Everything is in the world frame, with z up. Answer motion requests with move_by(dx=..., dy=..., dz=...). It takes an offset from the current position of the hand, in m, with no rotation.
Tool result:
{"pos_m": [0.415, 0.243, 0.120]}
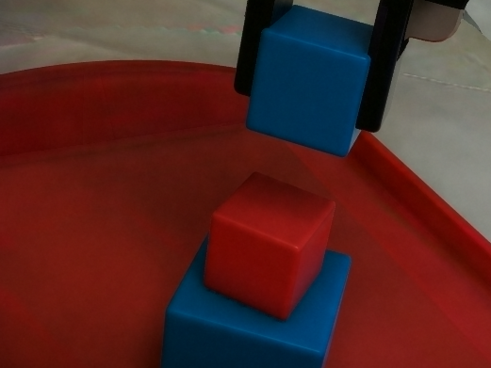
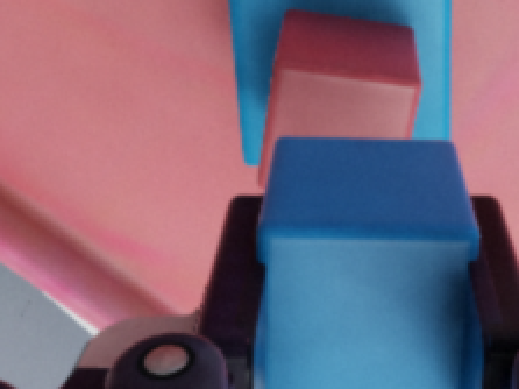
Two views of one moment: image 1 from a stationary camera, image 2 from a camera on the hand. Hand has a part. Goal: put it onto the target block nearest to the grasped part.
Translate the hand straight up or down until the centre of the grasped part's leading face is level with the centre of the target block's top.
move_by(dx=0.000, dy=0.000, dz=-0.029)
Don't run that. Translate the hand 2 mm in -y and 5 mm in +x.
move_by(dx=0.005, dy=-0.002, dz=0.000)
